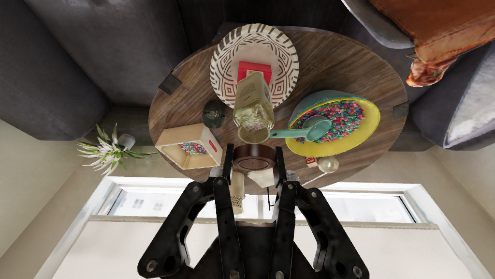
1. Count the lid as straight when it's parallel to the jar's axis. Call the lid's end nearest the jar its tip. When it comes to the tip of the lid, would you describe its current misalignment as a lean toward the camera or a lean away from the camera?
Toward
